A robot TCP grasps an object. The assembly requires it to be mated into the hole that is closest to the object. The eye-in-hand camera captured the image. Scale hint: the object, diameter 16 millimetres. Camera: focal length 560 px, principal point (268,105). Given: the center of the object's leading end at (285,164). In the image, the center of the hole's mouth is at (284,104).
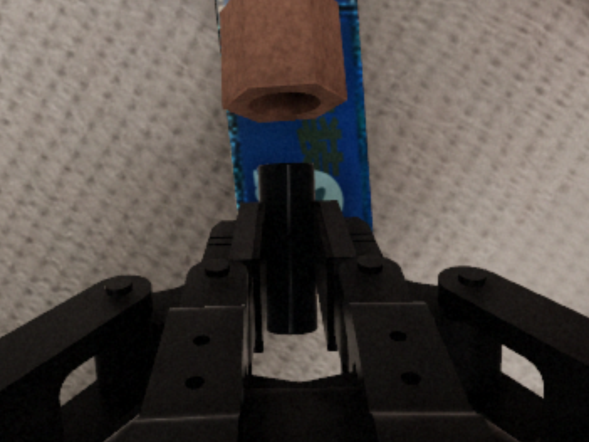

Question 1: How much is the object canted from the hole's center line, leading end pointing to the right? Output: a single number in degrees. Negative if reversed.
1
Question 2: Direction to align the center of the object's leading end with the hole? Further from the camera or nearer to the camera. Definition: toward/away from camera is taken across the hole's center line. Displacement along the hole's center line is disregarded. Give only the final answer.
nearer
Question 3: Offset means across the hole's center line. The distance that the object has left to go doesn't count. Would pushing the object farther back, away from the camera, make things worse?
Yes
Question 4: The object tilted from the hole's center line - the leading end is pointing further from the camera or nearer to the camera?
nearer
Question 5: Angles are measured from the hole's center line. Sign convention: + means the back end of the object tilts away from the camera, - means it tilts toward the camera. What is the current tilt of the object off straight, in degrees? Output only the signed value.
+9
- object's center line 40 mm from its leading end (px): (291,313)
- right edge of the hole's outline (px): (320,102)
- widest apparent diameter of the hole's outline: 73 px
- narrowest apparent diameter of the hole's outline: 24 px
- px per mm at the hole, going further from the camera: 1.2
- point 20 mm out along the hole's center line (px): (288,177)
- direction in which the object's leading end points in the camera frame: [-0.03, -0.98, 0.18]
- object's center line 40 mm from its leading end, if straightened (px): (295,316)
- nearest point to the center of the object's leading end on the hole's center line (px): (287,155)
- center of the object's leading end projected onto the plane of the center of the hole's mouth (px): (283,117)
